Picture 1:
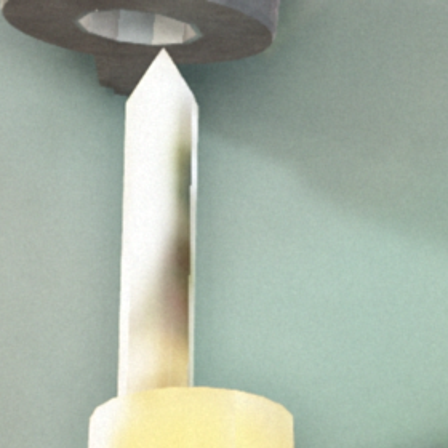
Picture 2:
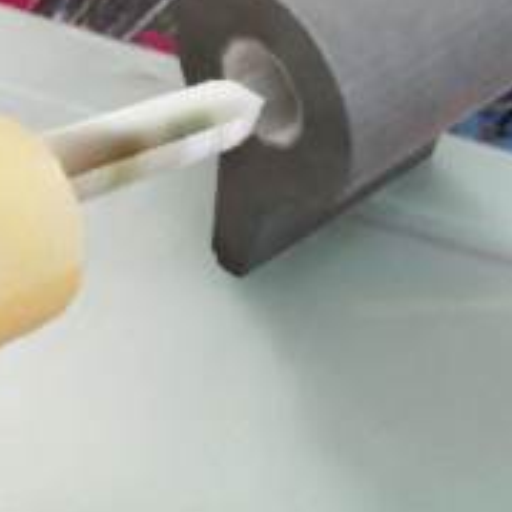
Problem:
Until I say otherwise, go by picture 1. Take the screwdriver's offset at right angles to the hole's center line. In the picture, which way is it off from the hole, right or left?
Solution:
right

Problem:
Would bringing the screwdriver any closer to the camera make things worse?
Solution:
Yes

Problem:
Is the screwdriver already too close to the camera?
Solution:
Yes

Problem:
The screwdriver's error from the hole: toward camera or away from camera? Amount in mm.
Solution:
Toward camera, 2 mm.

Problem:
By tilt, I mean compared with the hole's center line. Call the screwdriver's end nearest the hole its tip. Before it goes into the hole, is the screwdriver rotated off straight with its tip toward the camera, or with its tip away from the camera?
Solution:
It's rotated with its tip away from the camera.

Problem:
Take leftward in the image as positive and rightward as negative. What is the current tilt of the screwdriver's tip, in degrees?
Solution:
4°

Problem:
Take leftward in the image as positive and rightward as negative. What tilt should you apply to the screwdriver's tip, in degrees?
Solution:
-4°

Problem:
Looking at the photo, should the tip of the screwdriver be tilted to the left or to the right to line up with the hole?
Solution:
To the right.
